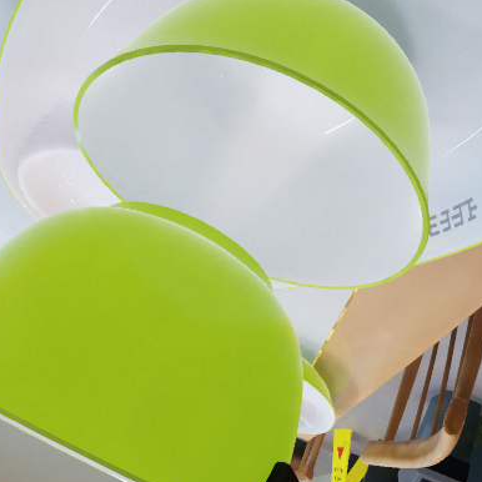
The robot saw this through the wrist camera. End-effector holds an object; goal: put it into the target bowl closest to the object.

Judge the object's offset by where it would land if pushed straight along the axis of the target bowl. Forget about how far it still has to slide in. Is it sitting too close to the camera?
No
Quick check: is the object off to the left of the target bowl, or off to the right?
It's off to the left.
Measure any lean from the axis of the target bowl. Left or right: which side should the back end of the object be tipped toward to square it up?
Right
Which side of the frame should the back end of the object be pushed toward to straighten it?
Right
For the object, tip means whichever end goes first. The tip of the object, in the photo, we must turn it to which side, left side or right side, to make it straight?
left
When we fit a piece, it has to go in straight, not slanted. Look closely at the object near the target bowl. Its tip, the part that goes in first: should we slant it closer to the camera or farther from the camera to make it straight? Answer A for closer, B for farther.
A
